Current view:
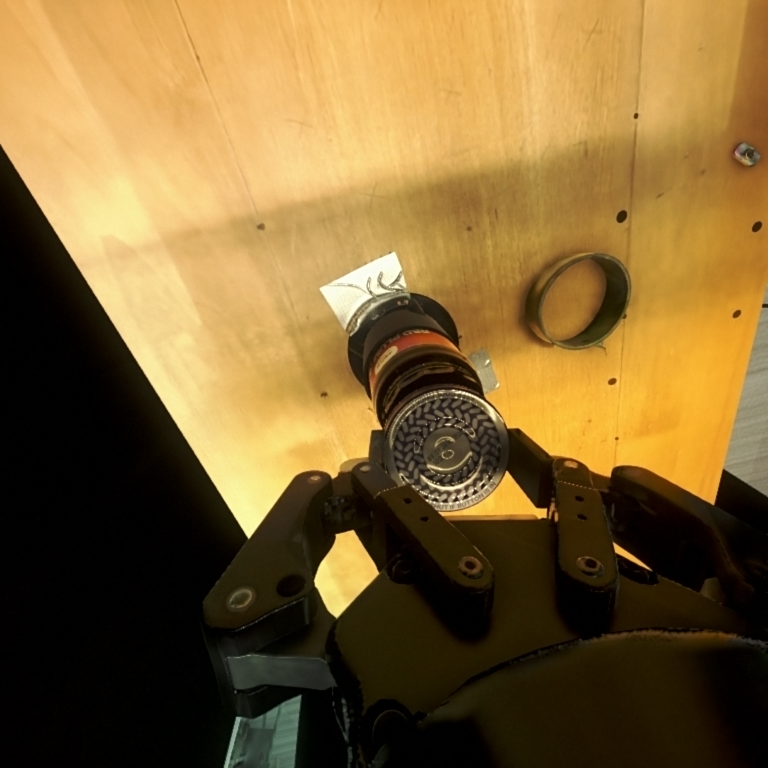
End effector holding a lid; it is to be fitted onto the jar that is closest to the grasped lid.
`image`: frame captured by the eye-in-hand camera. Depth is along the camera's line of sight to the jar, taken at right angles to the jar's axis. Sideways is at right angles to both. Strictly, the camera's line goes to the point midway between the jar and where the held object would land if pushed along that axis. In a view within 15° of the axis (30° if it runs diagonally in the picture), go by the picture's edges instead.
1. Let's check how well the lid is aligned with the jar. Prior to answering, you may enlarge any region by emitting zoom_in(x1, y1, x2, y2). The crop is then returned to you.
zoom_in(310, 330, 540, 560)
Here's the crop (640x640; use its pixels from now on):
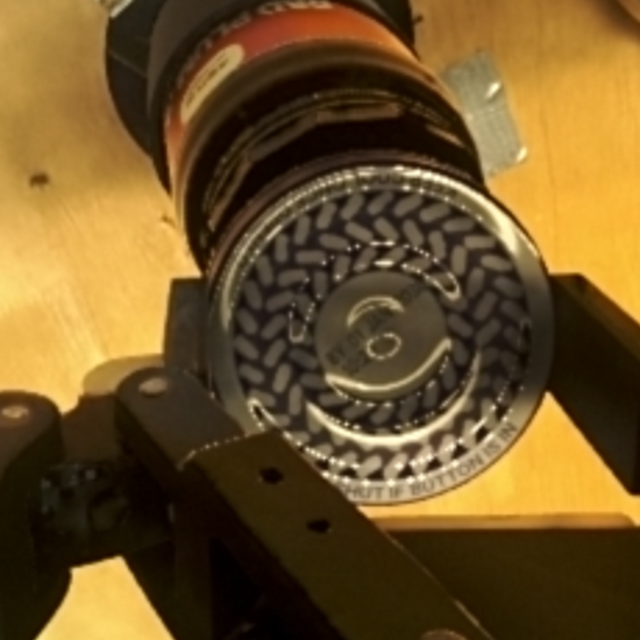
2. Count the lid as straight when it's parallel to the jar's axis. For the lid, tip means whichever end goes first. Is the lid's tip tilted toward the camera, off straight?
No.
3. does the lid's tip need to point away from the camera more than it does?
no
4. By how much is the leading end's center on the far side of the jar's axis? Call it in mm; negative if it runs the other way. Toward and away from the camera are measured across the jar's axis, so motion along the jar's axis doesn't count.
6
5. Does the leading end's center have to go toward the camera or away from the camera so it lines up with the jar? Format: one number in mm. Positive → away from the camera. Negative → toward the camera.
-6
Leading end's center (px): (371, 322)
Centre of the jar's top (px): (356, 252)
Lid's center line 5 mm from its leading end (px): (376, 330)
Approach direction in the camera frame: [-0.08, -0.39, 0.92]
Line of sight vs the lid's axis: 21 degrees
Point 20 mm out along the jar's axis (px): (383, 307)
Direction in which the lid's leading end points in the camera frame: [-0.01, -0.10, 0.99]
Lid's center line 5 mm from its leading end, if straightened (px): (378, 337)
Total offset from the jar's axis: 7 mm
